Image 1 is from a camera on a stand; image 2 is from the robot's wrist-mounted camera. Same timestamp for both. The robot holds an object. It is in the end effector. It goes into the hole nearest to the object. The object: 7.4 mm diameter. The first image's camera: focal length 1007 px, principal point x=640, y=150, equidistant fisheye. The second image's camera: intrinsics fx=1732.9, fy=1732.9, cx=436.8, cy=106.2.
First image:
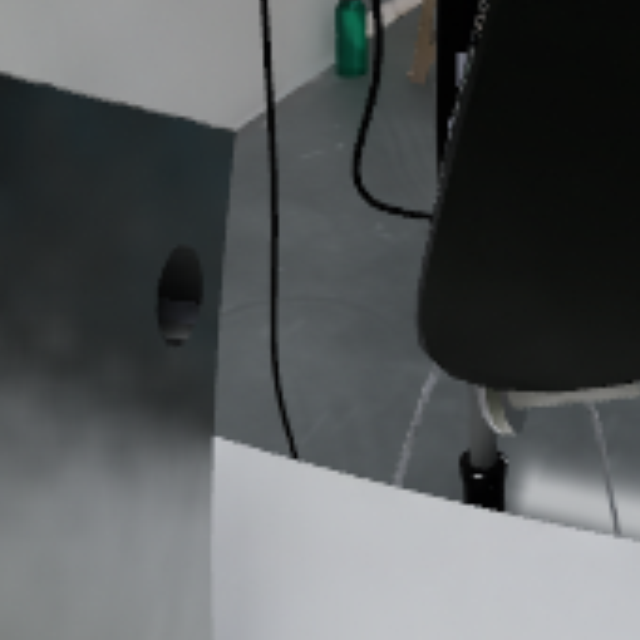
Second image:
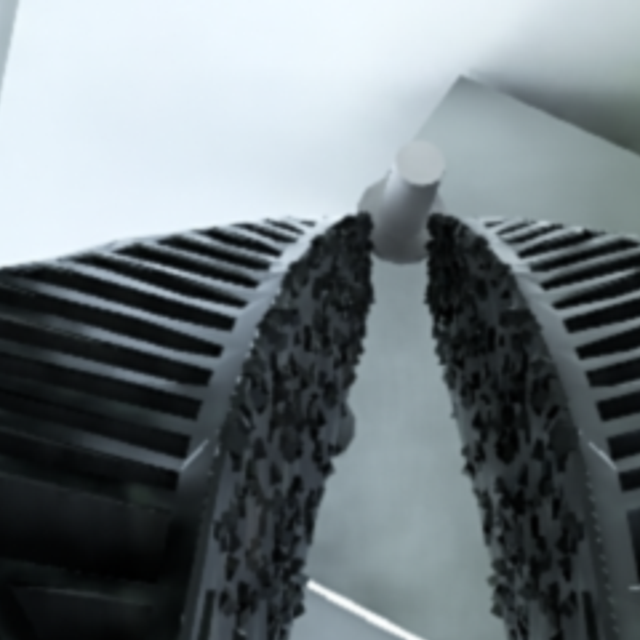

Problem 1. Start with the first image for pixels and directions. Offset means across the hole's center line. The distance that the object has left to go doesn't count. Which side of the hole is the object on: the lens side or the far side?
the lens side

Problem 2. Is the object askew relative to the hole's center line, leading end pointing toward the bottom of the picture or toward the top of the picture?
Down

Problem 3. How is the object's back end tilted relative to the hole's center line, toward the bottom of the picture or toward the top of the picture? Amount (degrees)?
Up, 11°

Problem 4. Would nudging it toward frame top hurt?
No

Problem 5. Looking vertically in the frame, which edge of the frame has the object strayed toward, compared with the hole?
The bottom edge

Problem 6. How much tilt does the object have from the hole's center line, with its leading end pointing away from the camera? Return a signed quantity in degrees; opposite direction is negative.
9

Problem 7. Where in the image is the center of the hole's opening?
x=180, y=295

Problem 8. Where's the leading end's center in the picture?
x=485, y=384

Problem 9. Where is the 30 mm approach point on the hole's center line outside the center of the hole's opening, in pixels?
x=555, y=342

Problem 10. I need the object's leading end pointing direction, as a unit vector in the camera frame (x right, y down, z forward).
[-0.98, 0.14, 0.12]

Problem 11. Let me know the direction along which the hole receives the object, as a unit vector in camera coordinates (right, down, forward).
[-1.00, -0.09, 0.02]

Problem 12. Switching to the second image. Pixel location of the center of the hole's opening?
x=310, y=423

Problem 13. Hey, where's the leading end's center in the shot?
x=398, y=228

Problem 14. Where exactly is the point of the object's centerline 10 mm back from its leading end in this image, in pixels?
x=418, y=169

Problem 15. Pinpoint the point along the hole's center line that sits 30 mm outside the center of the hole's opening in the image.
x=353, y=200

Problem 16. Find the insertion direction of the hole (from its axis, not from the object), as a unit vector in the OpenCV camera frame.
[-0.16, 0.70, 0.69]

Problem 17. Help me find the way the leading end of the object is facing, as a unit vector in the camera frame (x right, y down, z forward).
[-0.17, 0.51, 0.85]

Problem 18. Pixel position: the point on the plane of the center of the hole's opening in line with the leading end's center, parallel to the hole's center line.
x=357, y=413

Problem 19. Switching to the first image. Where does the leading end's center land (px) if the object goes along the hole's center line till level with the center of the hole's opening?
x=160, y=338
